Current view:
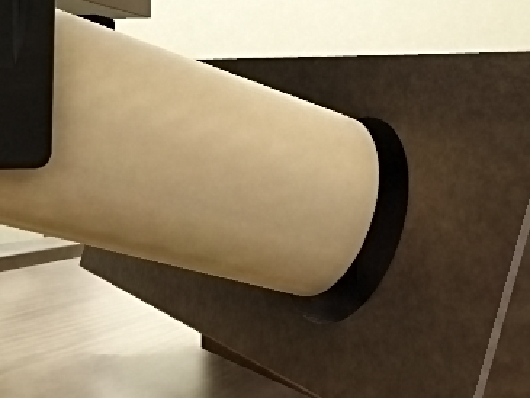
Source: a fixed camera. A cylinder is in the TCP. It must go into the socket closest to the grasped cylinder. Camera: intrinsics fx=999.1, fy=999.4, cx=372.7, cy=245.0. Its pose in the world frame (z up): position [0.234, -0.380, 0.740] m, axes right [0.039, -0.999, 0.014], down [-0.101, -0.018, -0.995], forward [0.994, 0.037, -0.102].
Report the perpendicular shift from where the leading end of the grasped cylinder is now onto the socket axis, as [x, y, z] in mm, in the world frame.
[-4.2, -2.5, -1.5]
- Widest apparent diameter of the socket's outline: 213 px
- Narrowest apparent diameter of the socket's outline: 112 px
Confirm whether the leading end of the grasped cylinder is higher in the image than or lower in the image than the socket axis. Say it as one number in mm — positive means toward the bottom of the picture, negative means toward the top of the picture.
-1.1
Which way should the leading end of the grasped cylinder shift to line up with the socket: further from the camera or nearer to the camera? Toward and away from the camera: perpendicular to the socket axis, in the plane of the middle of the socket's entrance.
Nearer
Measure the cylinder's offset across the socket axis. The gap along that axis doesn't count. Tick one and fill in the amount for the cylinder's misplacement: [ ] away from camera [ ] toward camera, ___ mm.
Away from camera, 5.0 mm
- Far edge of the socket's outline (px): [292, 204]
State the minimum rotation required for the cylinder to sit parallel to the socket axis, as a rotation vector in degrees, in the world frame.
[0, 0, 0]
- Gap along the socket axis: 0.9 mm
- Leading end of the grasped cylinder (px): [323, 206]
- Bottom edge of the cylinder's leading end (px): [296, 294]
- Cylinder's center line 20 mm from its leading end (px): [211, 172]
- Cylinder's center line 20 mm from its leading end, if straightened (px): [210, 172]
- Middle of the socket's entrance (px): [341, 219]
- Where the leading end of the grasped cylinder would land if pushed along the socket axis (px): [327, 207]
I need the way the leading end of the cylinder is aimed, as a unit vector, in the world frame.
[0.57, -0.78, -0.27]
